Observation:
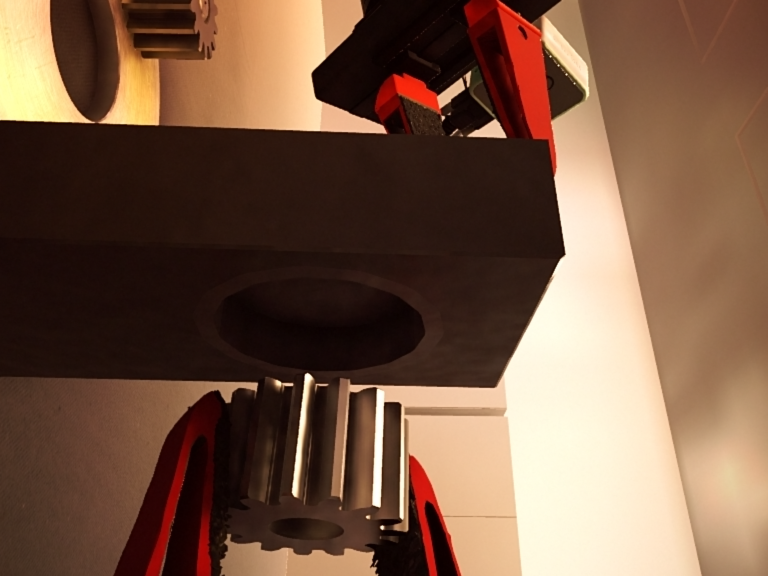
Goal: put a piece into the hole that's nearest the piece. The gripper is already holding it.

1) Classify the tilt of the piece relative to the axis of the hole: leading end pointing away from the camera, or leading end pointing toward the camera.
away
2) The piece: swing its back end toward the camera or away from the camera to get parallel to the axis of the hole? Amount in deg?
6° away
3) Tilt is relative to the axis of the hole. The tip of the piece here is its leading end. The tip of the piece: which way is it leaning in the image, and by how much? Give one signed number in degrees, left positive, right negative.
-2°
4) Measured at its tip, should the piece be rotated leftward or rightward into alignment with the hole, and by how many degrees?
Leftward, 2°
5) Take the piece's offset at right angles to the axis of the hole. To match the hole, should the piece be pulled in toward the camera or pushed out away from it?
Pulled in
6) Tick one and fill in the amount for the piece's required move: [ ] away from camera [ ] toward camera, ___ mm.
Toward camera, 14.4 mm
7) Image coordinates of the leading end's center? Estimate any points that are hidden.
(317, 417)
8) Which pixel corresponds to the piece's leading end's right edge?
(408, 423)
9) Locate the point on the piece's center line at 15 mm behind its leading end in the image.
(310, 481)
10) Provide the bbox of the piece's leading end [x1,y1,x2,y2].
[223, 372, 408, 452]
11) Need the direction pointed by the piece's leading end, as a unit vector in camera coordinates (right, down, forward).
[0.03, -0.81, 0.59]
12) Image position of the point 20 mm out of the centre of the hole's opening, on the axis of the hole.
(315, 417)
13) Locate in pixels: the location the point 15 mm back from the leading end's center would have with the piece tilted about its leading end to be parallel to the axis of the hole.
(313, 483)
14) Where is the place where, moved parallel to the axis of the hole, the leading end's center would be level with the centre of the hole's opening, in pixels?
(320, 357)
